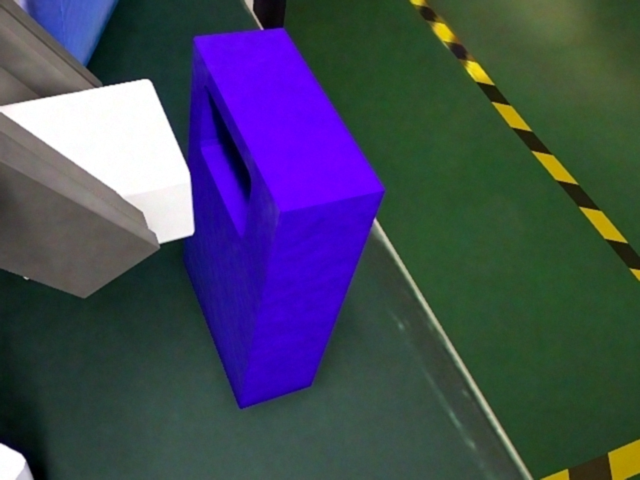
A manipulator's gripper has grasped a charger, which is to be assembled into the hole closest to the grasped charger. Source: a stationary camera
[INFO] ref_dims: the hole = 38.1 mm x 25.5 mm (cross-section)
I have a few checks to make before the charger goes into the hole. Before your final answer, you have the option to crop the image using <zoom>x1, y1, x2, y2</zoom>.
<zoom>0, 10, 360, 370</zoom>
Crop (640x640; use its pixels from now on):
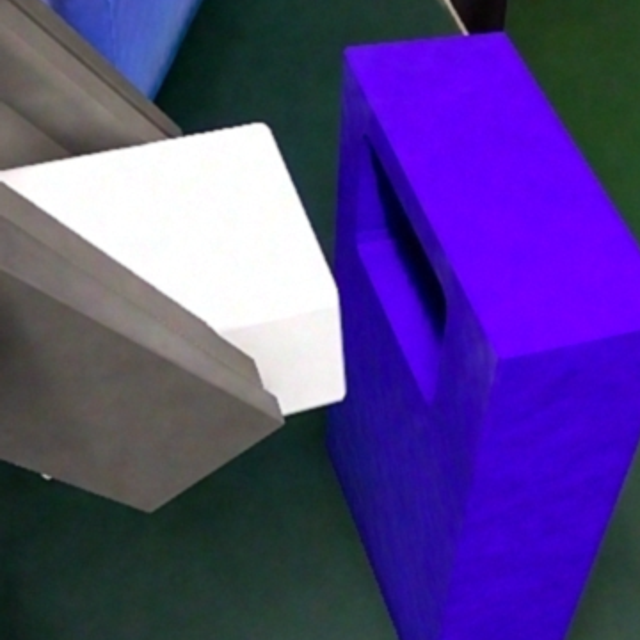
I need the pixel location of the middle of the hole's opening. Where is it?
[397, 270]
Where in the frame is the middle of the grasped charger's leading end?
[306, 260]
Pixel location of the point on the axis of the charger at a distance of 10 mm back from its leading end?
[239, 275]
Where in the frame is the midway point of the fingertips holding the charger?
[162, 302]
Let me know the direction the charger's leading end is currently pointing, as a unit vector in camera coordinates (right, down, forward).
[0.91, -0.26, 0.31]
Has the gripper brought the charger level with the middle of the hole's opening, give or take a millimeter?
no
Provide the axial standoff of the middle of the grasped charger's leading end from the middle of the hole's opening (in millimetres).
14.0
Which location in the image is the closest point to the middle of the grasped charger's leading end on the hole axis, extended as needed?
[308, 285]
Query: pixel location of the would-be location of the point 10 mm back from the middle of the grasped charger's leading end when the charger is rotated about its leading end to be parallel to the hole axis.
[238, 271]
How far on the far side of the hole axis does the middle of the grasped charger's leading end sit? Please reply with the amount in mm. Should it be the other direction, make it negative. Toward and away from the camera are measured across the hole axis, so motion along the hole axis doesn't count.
-2.5
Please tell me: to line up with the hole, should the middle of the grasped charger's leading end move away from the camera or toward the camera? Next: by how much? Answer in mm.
2.5 mm away
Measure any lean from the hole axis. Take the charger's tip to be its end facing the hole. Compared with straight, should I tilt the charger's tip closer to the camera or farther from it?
Farther from the camera.
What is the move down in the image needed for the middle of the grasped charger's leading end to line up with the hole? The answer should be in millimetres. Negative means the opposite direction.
3.7
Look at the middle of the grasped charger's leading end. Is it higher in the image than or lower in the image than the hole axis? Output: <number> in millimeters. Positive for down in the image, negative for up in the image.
-3.7
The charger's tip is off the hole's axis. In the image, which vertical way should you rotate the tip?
Down
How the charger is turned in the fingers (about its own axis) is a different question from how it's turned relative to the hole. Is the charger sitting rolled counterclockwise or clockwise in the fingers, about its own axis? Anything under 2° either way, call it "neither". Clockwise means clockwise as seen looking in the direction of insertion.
neither
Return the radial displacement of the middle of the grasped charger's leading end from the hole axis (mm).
4.5
